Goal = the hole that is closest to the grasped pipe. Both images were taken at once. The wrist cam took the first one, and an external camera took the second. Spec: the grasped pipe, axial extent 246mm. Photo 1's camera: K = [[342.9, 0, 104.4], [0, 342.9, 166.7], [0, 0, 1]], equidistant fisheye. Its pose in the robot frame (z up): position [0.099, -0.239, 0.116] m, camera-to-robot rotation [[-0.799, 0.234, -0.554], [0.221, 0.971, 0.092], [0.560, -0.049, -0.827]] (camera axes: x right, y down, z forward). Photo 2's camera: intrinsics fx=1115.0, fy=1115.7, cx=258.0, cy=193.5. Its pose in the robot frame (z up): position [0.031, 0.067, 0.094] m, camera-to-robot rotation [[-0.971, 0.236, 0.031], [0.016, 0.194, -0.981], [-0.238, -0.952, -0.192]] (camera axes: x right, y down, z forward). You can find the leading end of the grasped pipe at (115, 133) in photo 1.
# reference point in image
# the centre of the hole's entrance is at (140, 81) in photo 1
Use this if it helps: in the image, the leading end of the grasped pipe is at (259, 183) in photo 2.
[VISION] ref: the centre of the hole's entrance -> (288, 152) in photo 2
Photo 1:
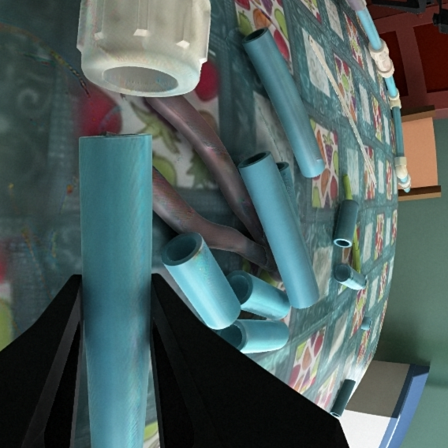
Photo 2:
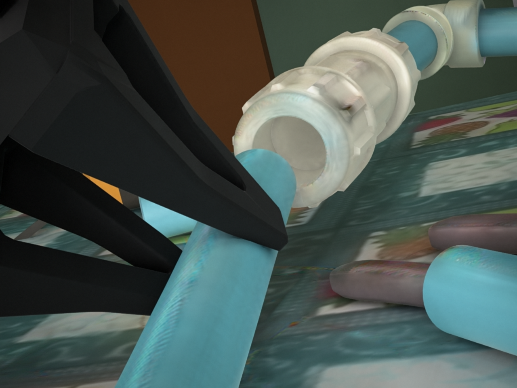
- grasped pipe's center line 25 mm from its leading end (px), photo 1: (116, 219)
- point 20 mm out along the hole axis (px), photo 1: (132, 147)
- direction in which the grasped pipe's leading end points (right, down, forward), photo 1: [-0.01, -1.00, -0.08]
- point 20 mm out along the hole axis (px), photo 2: (265, 173)
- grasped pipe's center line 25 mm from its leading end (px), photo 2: (246, 215)
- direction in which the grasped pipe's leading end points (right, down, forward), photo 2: [0.13, -0.34, 0.93]
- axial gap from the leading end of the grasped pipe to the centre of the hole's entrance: 1.65 cm
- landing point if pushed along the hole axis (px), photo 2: (278, 166)
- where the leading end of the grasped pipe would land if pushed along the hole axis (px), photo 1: (121, 79)
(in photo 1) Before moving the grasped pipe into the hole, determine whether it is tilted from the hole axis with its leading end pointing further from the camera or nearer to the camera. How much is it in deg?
9.7° nearer
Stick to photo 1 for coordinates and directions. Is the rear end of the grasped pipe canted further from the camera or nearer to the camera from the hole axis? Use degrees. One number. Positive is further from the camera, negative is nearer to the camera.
9.7
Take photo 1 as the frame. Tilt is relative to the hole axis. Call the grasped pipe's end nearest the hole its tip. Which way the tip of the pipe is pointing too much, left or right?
It points too much to the left.
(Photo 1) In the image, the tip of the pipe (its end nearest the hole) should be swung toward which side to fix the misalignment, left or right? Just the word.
right
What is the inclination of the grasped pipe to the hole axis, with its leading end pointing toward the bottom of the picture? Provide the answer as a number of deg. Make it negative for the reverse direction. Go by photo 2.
-0.2
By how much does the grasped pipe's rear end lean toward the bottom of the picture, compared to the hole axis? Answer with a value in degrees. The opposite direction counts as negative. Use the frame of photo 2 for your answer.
0.2
